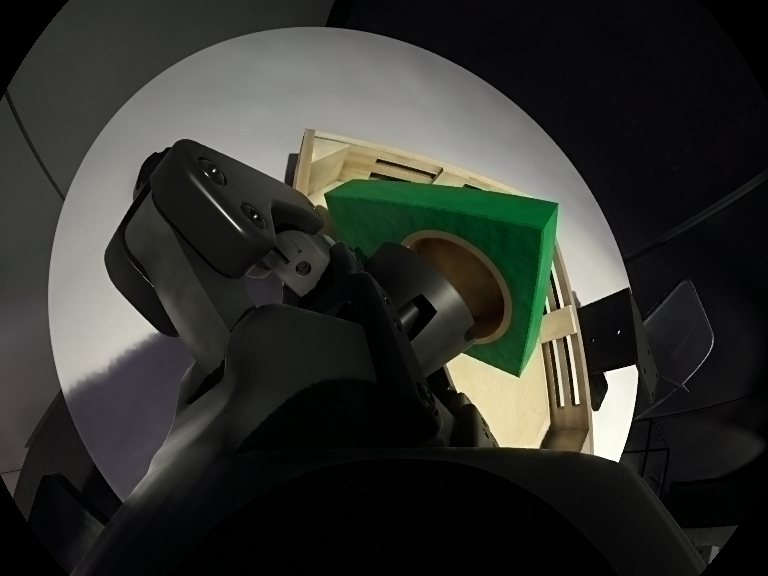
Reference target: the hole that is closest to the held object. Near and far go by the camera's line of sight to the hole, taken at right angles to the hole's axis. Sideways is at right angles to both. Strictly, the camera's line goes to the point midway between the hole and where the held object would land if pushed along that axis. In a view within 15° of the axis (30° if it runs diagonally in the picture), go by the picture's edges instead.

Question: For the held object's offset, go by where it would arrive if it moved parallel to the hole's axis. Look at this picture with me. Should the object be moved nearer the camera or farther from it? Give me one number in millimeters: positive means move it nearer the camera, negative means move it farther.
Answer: -7.5 mm
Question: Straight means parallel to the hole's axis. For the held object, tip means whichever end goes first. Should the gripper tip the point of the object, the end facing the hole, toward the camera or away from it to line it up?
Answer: Away from it
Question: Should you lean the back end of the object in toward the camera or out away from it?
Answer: toward
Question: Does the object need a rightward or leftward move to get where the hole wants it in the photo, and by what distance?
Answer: Rightward, 7.3 mm
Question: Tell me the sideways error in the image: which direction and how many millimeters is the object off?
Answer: Left, 7.3 mm
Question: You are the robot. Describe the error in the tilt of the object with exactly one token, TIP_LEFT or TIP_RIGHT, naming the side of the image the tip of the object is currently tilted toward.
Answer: TIP_RIGHT
